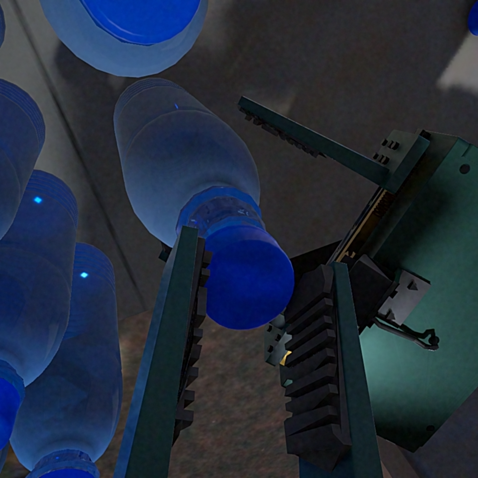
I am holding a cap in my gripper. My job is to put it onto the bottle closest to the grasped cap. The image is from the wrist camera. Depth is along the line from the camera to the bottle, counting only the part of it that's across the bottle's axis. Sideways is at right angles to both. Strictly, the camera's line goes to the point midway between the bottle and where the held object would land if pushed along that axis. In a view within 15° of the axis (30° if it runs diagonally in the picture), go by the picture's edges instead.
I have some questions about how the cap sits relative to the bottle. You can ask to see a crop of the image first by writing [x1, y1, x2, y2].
[150, 170, 330, 350]
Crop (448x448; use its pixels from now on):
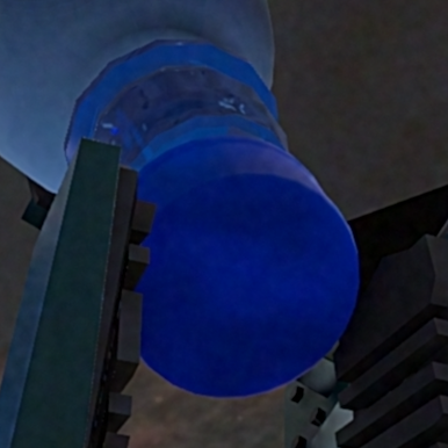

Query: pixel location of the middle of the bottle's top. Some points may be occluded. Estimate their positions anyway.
(208, 199)

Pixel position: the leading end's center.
(218, 245)

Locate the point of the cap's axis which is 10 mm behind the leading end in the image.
(238, 281)

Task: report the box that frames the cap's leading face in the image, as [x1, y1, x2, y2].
[101, 135, 328, 347]

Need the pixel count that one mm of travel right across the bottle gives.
7.7

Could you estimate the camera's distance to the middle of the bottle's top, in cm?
13.1 cm

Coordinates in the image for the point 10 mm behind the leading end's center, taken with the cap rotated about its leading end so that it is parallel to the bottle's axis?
(243, 290)

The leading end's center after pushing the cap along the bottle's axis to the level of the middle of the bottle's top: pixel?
(202, 218)

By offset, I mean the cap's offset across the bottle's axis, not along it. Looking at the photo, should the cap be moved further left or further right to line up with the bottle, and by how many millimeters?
Further right, 1.9 mm

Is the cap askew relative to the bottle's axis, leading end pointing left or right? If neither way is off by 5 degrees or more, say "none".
none

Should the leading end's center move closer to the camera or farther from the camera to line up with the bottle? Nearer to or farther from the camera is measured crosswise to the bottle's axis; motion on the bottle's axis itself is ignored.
Closer

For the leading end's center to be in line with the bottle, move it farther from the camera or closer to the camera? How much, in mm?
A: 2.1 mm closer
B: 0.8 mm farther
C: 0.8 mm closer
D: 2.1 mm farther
A

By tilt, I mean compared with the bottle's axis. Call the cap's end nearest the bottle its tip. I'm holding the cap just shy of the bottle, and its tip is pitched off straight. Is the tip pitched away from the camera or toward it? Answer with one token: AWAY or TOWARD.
AWAY

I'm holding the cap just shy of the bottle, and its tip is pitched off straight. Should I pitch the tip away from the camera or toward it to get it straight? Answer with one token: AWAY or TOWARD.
TOWARD

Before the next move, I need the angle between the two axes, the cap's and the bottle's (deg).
8 degrees
